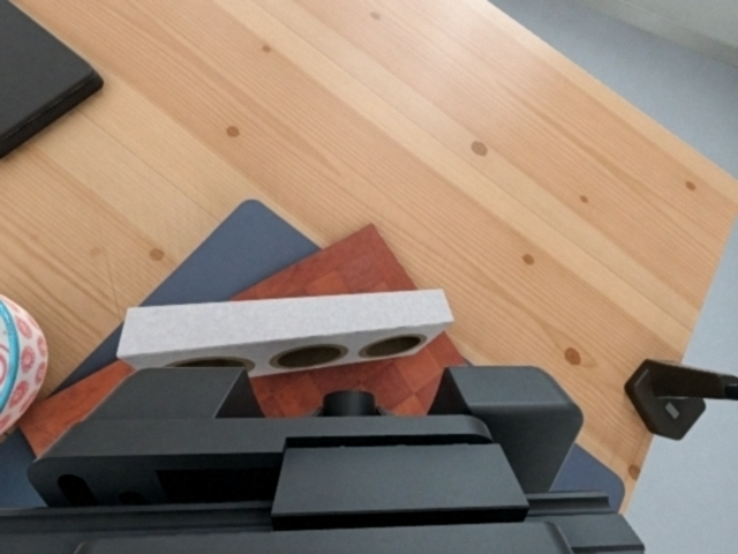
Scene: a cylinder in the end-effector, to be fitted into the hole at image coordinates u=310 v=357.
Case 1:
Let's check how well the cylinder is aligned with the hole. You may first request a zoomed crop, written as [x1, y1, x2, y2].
[230, 280, 460, 510]
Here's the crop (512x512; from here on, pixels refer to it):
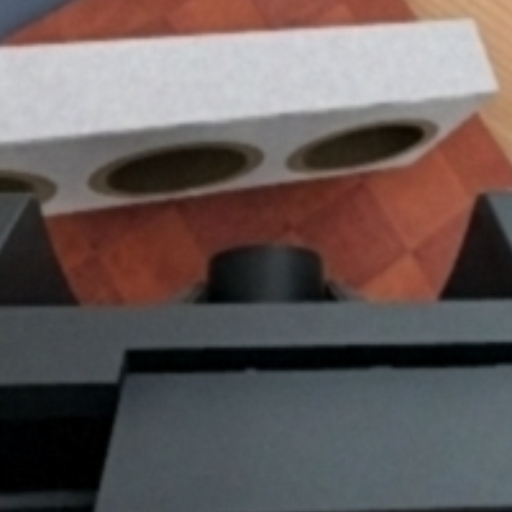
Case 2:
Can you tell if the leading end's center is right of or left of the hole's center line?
right
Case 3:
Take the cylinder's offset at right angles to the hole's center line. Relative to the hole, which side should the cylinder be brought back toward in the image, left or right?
Left
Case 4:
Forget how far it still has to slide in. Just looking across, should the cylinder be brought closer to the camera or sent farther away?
closer
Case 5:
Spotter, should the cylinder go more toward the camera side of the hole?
Yes
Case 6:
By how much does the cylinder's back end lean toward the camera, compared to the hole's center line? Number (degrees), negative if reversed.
+8
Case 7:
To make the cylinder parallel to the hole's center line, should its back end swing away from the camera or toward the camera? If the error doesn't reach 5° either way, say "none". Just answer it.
away
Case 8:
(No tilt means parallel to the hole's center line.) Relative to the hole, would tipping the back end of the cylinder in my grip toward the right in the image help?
Yes
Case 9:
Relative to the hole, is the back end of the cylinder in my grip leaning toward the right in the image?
No
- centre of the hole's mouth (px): [178, 172]
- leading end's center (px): [266, 261]
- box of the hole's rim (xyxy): [105, 147, 247, 193]
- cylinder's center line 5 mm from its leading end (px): [266, 283]
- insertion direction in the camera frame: [-0.20, -0.85, 0.49]
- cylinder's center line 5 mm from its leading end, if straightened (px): [270, 283]
